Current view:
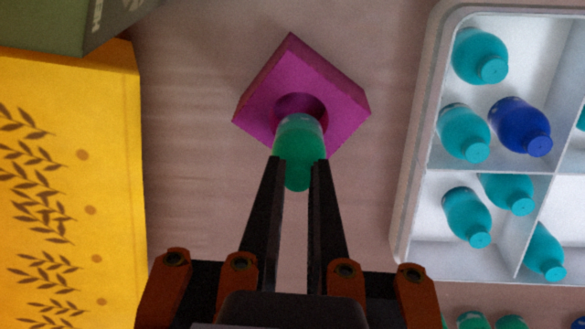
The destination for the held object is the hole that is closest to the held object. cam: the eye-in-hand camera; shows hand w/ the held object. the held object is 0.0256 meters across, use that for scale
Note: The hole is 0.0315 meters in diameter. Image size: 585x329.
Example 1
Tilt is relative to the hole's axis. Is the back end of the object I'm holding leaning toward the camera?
No.
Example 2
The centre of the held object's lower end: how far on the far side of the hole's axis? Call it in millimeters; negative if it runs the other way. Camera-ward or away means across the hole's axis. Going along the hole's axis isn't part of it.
3.1
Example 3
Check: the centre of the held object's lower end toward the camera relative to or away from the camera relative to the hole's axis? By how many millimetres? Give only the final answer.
3.1 mm away
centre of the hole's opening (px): (298, 120)
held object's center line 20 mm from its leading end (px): (298, 154)
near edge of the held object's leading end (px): (300, 111)
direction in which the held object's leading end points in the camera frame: [0.04, -0.57, 0.82]
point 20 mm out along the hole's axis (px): (297, 137)
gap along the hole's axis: 7.8 mm
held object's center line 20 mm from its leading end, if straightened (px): (298, 151)
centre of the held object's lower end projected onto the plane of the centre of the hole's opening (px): (299, 126)
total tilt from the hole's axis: 4°
